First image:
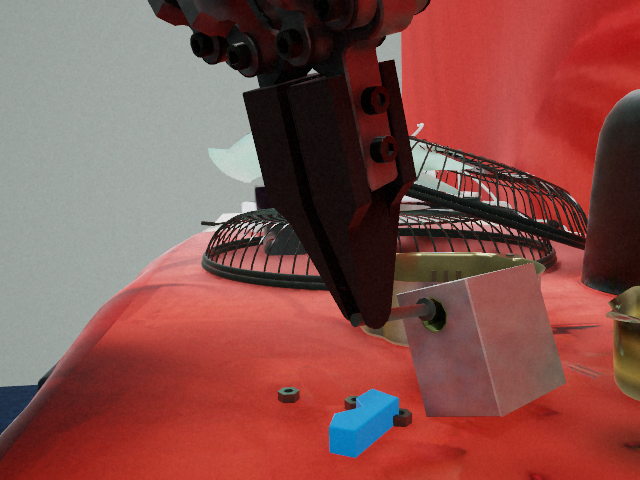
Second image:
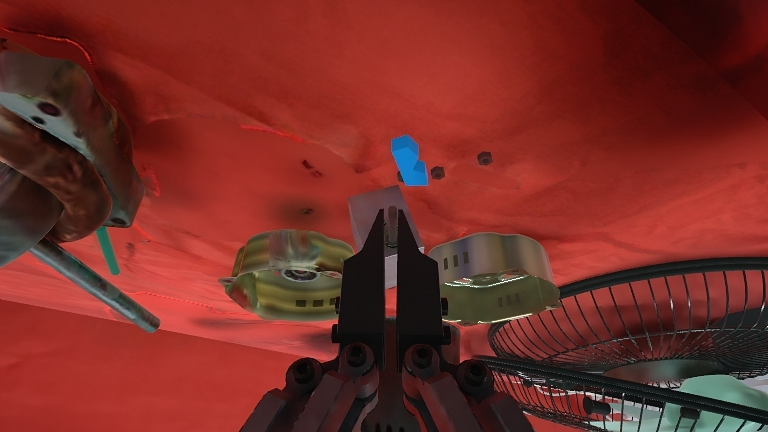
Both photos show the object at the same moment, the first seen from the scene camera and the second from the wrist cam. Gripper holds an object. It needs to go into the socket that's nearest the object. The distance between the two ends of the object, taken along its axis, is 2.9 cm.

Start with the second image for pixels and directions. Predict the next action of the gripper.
Tilt the object's tail end 5° away from the viewer, pivoting on its leading end. Move the object 2.2 mm away from the viewer. Then push it straight in.
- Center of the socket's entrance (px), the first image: [433, 315]
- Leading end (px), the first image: [429, 308]
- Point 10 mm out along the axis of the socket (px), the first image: [409, 321]
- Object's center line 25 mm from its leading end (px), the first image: [365, 318]
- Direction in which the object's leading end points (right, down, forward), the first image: [0.75, -0.02, 0.66]
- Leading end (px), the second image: [392, 241]
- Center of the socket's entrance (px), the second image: [393, 239]
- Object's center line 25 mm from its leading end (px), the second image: [392, 214]
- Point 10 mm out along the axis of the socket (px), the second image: [393, 227]
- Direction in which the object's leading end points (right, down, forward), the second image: [0.02, 0.47, 0.88]
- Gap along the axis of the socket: 1.7 mm
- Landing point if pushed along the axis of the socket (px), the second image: [392, 243]
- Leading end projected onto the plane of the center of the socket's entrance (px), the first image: [433, 307]

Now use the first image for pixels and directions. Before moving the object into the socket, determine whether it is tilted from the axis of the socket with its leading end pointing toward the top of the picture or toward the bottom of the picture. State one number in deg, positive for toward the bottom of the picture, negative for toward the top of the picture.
4
